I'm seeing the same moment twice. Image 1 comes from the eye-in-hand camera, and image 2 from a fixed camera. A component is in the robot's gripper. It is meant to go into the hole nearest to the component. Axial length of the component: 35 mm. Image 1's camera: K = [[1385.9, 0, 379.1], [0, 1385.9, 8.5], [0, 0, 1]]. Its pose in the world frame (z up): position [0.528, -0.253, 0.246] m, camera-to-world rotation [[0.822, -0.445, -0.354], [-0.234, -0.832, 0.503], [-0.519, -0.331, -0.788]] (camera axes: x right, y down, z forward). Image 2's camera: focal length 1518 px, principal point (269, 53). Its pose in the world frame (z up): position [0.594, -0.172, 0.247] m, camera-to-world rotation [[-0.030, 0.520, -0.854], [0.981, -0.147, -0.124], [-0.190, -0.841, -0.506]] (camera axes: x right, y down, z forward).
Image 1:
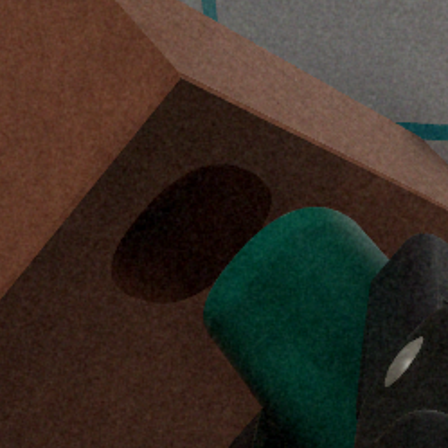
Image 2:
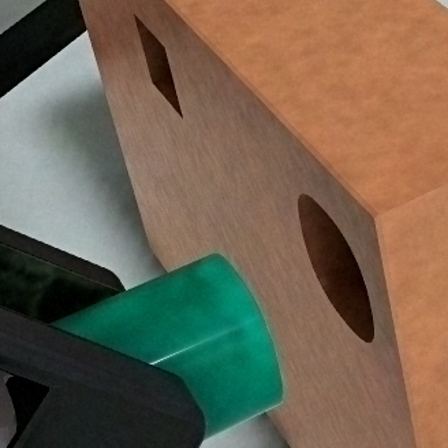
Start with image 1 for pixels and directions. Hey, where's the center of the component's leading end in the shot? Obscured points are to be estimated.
(283, 277)

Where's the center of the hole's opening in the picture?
(193, 235)

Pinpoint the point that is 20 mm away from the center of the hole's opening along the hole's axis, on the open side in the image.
(291, 358)

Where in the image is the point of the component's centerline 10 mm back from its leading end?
(336, 342)

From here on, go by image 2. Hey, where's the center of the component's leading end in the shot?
(248, 327)

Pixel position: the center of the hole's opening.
(335, 267)

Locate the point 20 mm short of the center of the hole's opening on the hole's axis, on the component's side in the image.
(192, 334)

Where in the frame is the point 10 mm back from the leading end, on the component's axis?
(173, 361)

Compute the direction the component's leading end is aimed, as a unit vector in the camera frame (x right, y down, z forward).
[0.89, -0.35, 0.29]

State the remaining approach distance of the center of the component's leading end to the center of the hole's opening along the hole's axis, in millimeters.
14.4 mm

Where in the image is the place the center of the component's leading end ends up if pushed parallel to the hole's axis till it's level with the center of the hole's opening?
(353, 277)

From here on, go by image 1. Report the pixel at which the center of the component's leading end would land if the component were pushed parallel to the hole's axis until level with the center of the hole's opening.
(212, 192)

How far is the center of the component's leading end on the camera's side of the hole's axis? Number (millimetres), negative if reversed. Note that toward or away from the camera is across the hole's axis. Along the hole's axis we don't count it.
4.0

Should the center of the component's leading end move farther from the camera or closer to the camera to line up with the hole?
farther

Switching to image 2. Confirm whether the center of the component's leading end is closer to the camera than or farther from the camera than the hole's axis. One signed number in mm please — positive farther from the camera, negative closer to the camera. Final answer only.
-5.7
